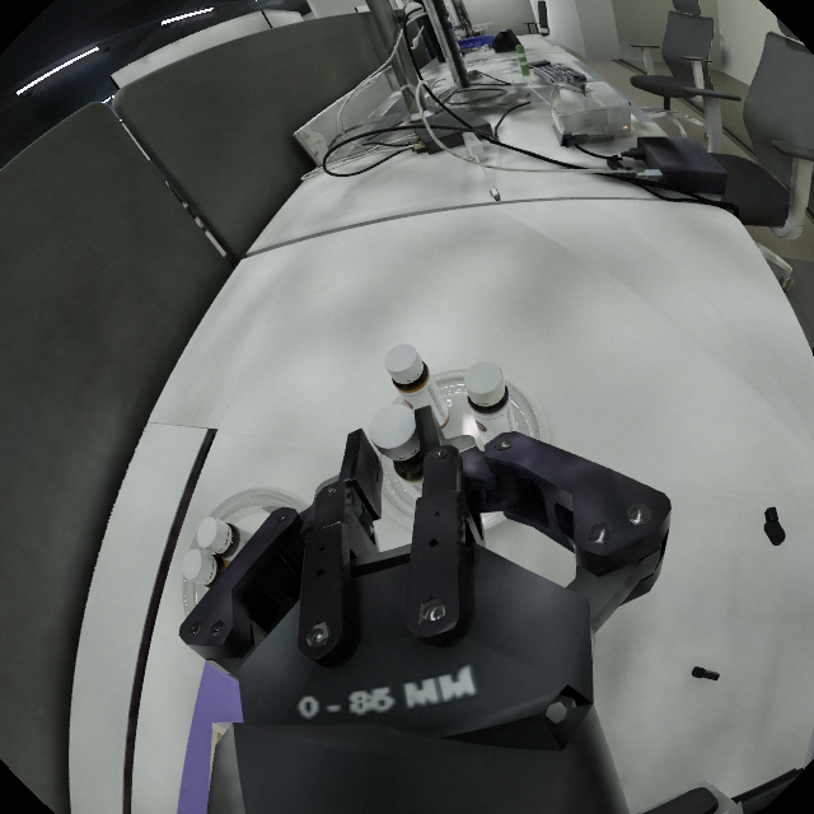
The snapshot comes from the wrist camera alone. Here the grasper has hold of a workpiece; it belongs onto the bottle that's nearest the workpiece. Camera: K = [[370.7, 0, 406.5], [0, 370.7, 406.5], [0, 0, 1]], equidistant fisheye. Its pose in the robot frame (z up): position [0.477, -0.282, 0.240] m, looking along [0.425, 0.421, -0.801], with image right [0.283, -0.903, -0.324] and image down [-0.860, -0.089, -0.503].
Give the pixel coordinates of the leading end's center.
(401, 439)
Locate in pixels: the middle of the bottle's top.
(408, 453)
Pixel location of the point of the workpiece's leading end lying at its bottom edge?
(401, 460)
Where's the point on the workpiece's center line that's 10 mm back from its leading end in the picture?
(394, 429)
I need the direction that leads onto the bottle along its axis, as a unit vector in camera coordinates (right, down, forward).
[0.32, 0.50, 0.80]
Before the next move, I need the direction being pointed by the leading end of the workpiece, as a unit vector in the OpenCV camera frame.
[0.29, 0.51, 0.81]
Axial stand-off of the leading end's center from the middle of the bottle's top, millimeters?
29 mm
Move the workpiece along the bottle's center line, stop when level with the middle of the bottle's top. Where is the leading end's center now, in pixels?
(420, 463)
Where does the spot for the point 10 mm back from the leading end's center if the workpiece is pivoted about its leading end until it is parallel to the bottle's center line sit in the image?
(393, 429)
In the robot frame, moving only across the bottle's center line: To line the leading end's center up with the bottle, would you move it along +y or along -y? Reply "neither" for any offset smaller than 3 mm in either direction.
+y
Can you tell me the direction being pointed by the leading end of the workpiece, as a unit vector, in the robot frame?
[-0.01, 0.03, -1.00]
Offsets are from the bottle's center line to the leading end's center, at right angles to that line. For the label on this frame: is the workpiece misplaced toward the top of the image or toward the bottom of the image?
Bottom
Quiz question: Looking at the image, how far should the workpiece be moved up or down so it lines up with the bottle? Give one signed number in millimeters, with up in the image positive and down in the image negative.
+7 mm
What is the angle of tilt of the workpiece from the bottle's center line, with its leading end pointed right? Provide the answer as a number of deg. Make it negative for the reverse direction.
-2
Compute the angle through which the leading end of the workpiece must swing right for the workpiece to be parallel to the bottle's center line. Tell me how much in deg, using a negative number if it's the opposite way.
+2
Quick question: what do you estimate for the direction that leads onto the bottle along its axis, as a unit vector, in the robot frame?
[0.00, 0.00, -1.00]
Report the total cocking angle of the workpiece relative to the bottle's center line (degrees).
2 degrees
